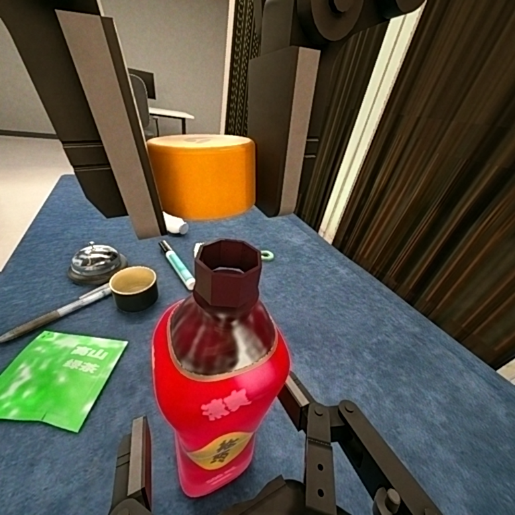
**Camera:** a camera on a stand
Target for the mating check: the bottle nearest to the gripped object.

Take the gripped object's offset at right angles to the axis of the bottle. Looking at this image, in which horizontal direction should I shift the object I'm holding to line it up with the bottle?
To the right.

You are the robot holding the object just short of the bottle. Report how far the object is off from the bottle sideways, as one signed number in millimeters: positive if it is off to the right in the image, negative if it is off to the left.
-8.0 mm

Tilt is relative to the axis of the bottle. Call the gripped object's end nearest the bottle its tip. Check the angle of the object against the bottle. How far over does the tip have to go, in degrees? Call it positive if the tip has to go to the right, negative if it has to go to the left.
-7°

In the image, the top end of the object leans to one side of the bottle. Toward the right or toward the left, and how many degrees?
Toward the left, 7°

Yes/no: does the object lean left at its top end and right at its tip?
yes

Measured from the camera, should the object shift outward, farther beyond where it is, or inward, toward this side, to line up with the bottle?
Inward

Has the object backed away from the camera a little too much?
Yes
